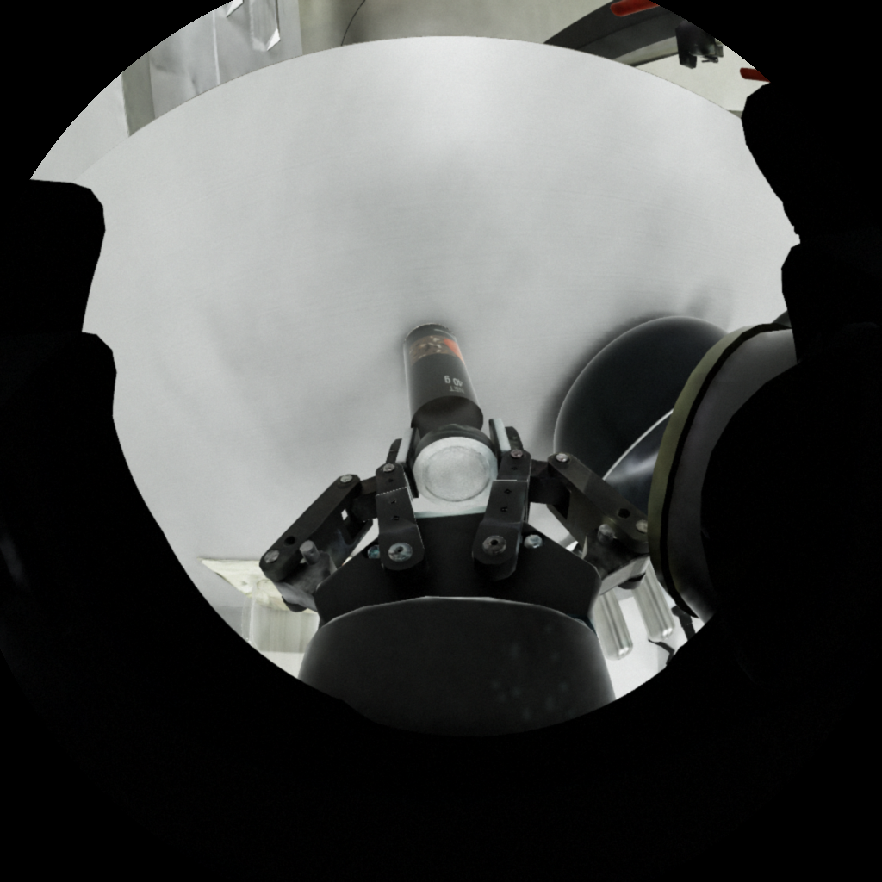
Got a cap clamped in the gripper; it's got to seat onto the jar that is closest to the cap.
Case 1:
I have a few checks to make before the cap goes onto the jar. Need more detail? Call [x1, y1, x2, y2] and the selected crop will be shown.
[360, 370, 530, 540]
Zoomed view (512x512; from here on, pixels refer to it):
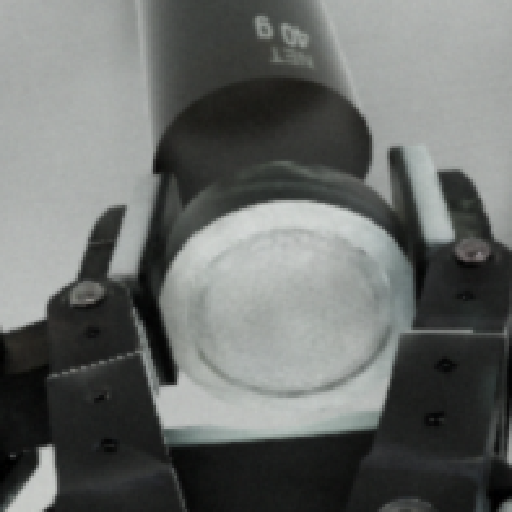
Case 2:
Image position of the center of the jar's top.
(263, 165)
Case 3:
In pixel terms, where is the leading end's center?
(287, 271)
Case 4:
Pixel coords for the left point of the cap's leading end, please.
(167, 290)
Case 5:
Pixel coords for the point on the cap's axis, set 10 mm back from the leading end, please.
(289, 307)
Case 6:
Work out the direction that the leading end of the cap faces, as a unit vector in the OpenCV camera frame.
[0.01, -0.51, 0.86]
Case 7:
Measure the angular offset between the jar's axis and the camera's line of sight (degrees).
43
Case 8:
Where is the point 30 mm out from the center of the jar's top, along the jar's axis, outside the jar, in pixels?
(291, 290)
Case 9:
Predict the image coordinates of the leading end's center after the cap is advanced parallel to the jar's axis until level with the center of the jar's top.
(264, 166)
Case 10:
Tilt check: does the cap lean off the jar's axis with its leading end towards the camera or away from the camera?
Away
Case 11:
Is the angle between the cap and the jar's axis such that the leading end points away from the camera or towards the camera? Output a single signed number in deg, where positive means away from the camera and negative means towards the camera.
15
